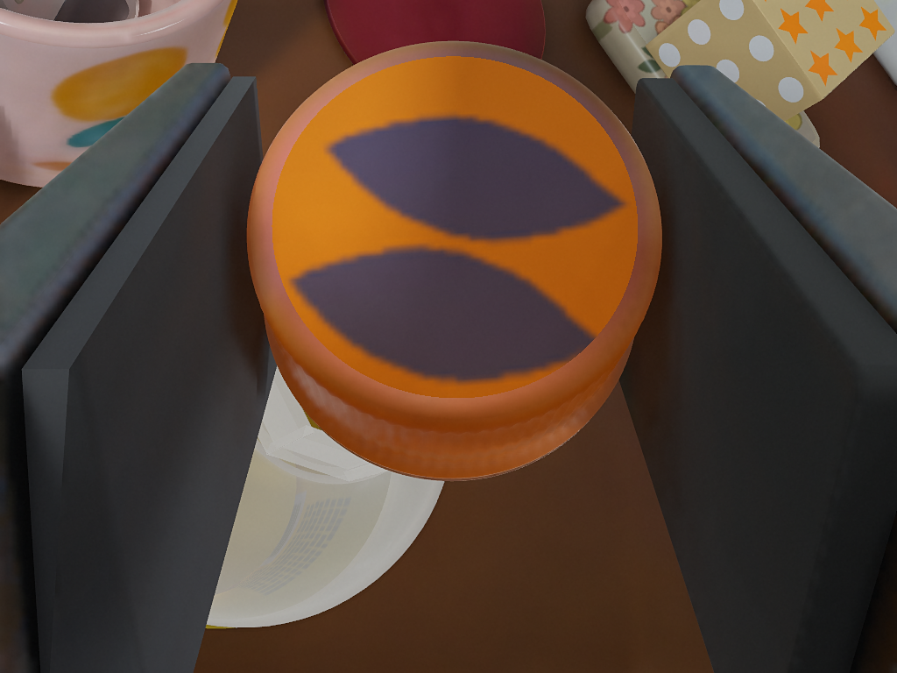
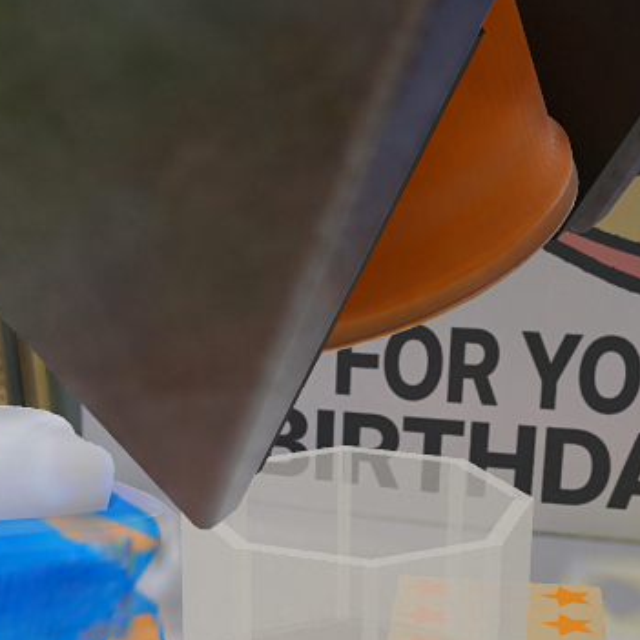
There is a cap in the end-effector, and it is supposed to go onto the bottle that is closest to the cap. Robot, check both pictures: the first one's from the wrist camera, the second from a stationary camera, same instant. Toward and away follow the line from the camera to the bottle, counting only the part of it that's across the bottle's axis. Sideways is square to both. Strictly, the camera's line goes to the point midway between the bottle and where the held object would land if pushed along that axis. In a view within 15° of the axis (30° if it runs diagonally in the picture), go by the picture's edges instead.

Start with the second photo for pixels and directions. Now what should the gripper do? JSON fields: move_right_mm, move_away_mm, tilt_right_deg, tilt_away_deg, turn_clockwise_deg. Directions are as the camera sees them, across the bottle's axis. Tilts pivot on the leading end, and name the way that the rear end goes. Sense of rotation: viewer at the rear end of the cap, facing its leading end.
{"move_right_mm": 0.4, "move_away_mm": 1.0, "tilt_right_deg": 18, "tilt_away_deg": 14, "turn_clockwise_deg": 0}
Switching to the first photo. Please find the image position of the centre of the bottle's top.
(382, 342)
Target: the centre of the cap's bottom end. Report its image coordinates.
(450, 299)
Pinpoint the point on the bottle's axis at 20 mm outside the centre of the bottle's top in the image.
(454, 300)
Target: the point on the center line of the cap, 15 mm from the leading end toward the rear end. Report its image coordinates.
(454, 242)
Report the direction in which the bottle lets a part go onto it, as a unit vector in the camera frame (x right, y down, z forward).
[-0.40, 0.21, 0.89]
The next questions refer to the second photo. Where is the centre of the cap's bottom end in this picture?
(358, 242)
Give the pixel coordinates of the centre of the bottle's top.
(357, 498)
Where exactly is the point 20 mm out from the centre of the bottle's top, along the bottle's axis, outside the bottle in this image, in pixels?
(364, 256)
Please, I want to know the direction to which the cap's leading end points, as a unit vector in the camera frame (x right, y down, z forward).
[0.34, 0.80, 0.50]
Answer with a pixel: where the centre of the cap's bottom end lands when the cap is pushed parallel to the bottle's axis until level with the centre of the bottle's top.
(352, 502)
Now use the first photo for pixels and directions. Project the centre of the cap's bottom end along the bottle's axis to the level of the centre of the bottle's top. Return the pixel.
(374, 345)
